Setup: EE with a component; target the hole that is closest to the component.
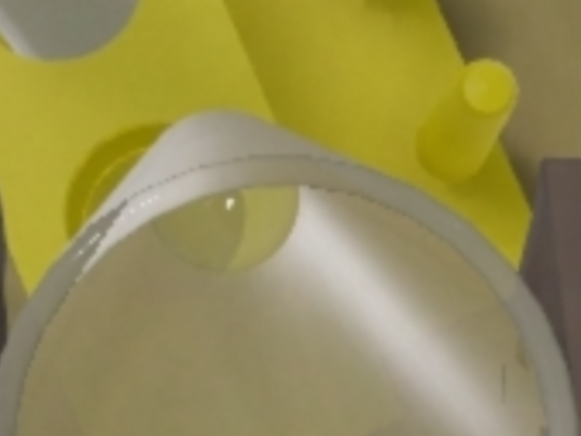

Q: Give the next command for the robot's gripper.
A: Tilt the component's top 2° left and 8° up in the image, pivoting on its lower end. Shift the component 8.1 mm left and 2.3 mm down in the image. Then push it straight in.
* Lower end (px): (221, 191)
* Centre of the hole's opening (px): (154, 213)
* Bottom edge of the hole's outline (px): (153, 305)
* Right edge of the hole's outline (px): (246, 212)
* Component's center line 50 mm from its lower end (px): (227, 214)
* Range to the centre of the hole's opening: 28.0 cm
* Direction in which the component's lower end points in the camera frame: [-0.03, 0.07, 1.00]
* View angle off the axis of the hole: 6°

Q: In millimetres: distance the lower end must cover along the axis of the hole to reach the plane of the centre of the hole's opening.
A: Hard to tell from nearly end-on: probably 0 to 22 mm. A side view would help.
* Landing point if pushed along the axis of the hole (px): (222, 193)
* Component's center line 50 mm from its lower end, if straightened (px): (207, 145)
